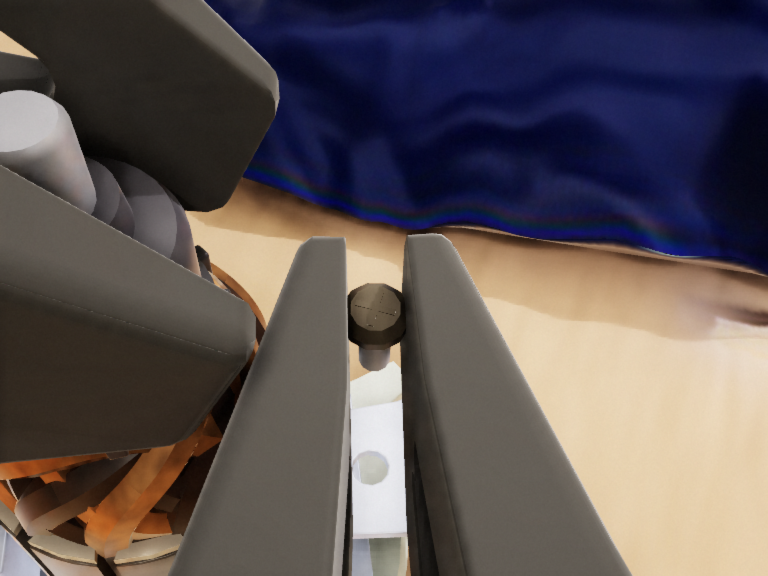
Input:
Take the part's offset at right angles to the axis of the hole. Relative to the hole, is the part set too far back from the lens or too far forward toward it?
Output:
Too far forward toward the lens, 1.7 mm.
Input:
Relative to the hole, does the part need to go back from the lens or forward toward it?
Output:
Back from the lens, 1.7 mm.
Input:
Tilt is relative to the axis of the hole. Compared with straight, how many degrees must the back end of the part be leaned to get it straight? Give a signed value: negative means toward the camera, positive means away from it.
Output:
+7°
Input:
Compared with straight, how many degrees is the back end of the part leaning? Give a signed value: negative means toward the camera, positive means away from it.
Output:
-7°
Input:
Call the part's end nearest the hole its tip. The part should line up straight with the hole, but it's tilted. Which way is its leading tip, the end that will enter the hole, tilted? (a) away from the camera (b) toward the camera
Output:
a
